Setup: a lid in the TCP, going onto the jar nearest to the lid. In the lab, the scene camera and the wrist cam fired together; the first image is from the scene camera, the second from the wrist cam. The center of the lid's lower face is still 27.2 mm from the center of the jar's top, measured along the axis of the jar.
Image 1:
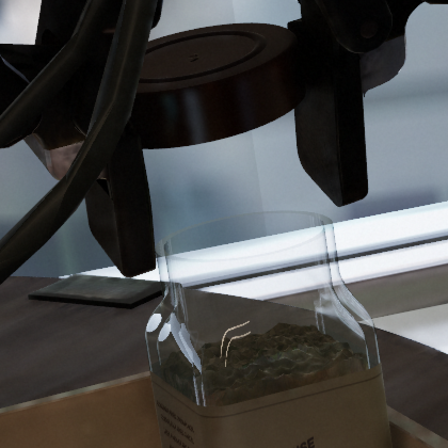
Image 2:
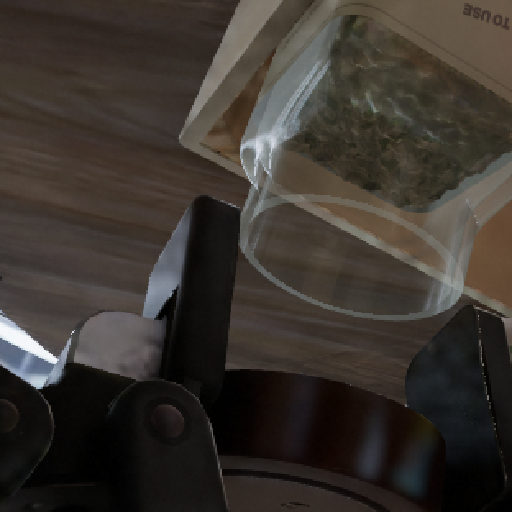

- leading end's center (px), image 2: (303, 428)
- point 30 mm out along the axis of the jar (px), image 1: (223, 99)
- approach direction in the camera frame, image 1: [0.14, 0.95, 0.28]
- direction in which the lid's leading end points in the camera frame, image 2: [0.17, -0.85, 0.50]
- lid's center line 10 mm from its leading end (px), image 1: (194, 67)
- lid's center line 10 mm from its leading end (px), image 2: (292, 491)
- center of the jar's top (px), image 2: (347, 263)
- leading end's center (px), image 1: (204, 111)
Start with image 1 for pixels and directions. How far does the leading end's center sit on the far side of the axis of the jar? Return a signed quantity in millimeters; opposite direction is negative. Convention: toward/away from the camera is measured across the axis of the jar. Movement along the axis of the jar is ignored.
3.8
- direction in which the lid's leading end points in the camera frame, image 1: [0.20, 0.91, 0.36]
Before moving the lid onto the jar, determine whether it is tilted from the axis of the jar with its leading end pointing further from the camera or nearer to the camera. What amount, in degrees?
5° further
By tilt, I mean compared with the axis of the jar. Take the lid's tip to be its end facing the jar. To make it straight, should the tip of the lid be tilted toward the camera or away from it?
The tip should be tilted 5° toward the camera.
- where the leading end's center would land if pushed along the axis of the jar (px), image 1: (222, 234)
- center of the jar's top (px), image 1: (243, 235)
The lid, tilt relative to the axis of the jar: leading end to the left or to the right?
right
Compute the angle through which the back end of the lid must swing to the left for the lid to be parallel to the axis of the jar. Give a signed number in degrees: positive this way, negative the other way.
-4
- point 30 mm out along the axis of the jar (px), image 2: (296, 432)
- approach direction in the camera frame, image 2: [0.28, -0.84, 0.47]
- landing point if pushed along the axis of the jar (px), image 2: (347, 280)
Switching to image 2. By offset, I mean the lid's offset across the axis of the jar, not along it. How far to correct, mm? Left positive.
0.9 mm
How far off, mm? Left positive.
-0.9 mm
